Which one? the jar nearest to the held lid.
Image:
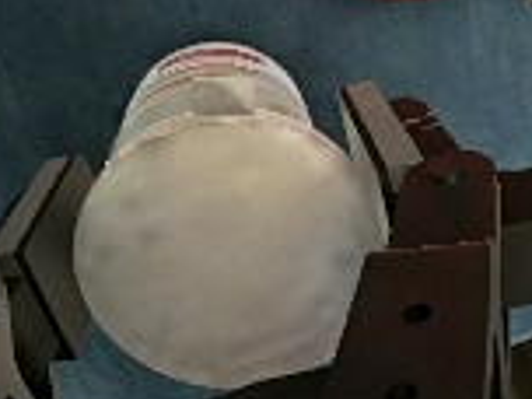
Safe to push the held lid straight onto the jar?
Not yet. Swing the held lid's tail end 3° right and 4° farther from the camera, pivoting on its leading end. Shift the held lid 3 mm left and 2 mm farther from the camera. Then guide it straight on.
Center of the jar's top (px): [216, 194]
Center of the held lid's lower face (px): [231, 244]
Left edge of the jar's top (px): [102, 192]
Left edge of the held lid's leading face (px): [86, 237]
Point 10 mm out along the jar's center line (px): [216, 216]
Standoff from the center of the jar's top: 24 mm
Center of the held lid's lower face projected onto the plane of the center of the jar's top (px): [229, 187]
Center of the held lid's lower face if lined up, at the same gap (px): [215, 252]
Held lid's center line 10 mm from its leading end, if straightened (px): [232, 274]
